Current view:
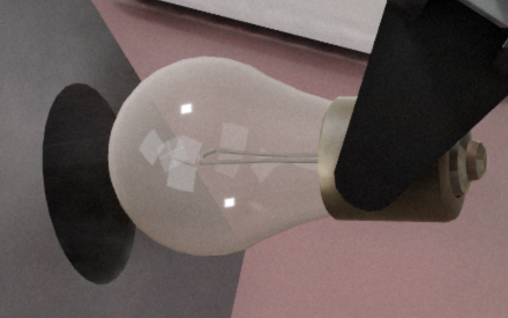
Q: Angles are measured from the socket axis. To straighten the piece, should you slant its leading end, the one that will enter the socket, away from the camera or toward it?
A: away
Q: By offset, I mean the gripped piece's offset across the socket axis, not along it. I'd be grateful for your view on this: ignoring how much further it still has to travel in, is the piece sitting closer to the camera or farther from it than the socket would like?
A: farther
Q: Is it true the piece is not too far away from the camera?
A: No
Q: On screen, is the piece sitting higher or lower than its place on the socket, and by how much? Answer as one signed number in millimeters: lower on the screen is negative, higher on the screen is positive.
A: +3 mm
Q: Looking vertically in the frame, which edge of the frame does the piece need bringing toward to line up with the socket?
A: The bottom edge
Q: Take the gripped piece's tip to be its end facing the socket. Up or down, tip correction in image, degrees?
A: Down 9°
